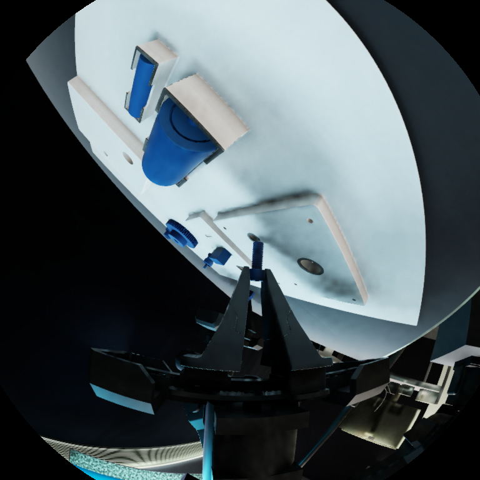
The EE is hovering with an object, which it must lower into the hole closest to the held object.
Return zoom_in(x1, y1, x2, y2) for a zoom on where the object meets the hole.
zoom_in(200, 210, 300, 310)
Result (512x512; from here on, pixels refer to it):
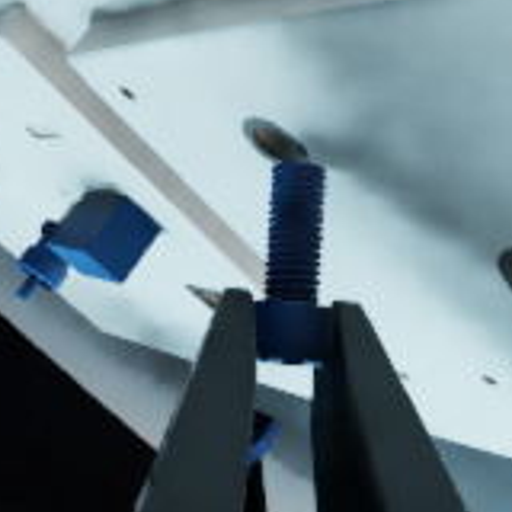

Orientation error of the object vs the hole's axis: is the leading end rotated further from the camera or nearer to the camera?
Nearer

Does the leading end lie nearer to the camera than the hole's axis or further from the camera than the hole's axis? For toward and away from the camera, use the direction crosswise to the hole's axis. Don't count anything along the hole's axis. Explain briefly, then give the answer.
Leading end at x=299, y=169, hole at x=276, y=145
Gap along the axis ≈ 4.0 mm
Pushed straight in, it lands at x=313, y=148
Its miss has a component of 18.3 px nearer to the camera
Scale that way ≈ 2.71 px/mm
Offset = 18.3 / 2.71 = 6.8 mm
Answer: Nearer

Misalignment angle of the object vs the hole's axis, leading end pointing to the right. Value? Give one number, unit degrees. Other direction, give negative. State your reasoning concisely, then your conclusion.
Leading end at x=299, y=169
20 mm back along its center line: x=289, y=304
If it were straight, that would be at x=226, y=278
The difference has a component of 67.7 px to the right
At about 7.06 px/mm, that's 67.7 / 7.06 = 9.6 mm
Its back end leans asin(9.6 / 20) = 29° that way, so its leading end points to the left
Answer: -29

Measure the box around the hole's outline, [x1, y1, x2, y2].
[252, 126, 300, 164]

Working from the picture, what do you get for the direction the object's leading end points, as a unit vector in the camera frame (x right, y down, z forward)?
[0.09, -0.96, 0.26]
